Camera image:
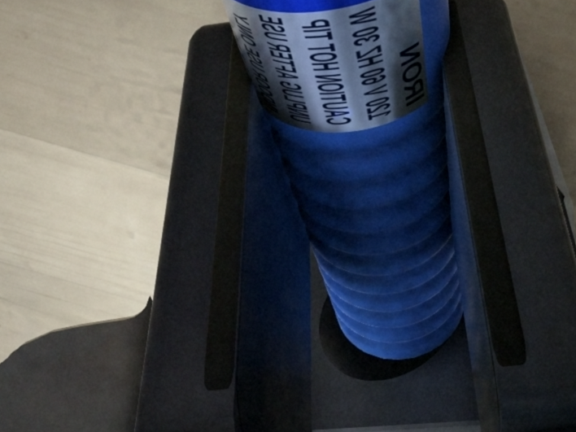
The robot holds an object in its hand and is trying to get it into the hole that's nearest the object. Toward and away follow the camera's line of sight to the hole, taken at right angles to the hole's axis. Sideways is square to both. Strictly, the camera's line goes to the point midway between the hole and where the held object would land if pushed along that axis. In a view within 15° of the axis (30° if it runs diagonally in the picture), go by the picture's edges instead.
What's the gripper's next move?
Tilt the object's rear end 14° left and 10° to the far side, pivoting on its leading end. Move the object 3.5 mm to the far side. Then slide it straight in.
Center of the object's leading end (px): [400, 303]
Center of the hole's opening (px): [388, 306]
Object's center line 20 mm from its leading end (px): [379, 201]
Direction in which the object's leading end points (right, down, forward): [0.12, 0.63, 0.77]
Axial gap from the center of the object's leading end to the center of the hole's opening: 3.1 mm
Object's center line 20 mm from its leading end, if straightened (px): [325, 210]
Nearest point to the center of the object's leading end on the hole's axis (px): [379, 294]
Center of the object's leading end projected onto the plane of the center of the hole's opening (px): [409, 315]
